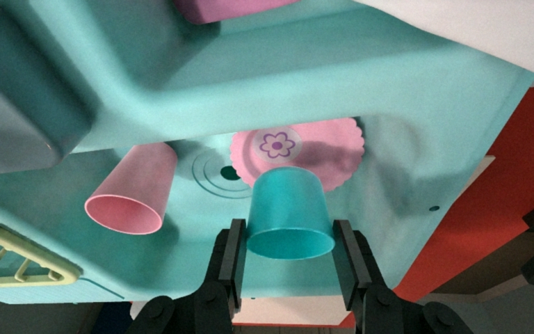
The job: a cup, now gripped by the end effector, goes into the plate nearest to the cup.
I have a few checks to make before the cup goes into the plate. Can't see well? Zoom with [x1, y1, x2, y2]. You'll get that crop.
[160, 50, 380, 270]
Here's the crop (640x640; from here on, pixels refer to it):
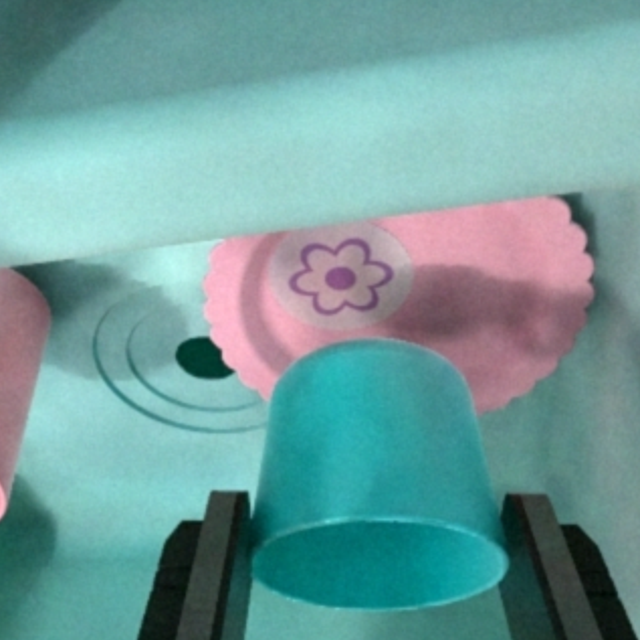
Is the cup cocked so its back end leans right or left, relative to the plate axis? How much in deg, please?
1° left
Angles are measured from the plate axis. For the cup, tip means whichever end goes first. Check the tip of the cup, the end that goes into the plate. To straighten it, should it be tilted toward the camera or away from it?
Away from it
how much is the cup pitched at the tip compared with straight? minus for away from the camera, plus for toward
+6°
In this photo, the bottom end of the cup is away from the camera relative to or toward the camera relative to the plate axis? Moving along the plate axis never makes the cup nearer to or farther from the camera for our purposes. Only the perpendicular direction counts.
away
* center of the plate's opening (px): (385, 317)
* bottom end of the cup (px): (369, 386)
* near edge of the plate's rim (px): (379, 177)
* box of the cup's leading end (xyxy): [282, 332, 456, 430]
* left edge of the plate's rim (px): (227, 328)
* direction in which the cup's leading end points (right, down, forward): [0.02, -0.79, 0.61]
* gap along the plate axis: 17.8 mm
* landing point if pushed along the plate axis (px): (366, 330)
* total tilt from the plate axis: 7°
